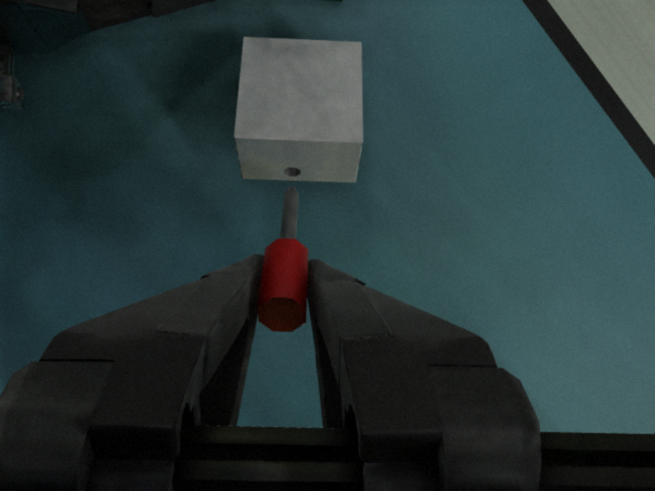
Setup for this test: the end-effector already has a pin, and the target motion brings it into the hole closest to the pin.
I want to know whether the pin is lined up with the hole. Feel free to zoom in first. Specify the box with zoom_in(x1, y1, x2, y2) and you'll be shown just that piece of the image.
zoom_in(220, 110, 420, 310)
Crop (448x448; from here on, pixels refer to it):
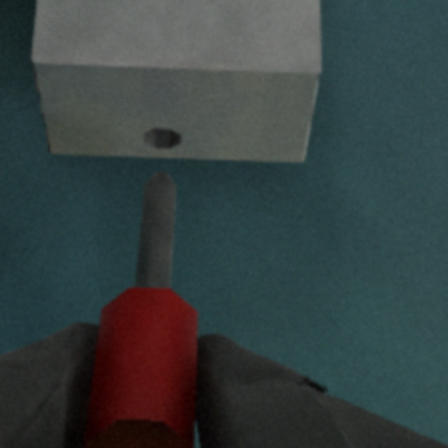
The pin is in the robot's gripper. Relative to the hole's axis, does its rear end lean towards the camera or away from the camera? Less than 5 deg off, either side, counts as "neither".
towards
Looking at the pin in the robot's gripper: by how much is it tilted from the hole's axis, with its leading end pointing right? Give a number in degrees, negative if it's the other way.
+1
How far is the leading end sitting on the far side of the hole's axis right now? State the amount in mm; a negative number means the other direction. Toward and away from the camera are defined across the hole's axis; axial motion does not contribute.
-7
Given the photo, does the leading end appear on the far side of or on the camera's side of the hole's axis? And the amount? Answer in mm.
camera's side, 7 mm
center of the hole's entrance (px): (161, 138)
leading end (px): (161, 177)
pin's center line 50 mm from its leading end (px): (145, 382)
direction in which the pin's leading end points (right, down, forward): [-0.01, -0.61, 0.79]
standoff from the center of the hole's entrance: 11 mm
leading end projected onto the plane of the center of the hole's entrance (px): (163, 116)
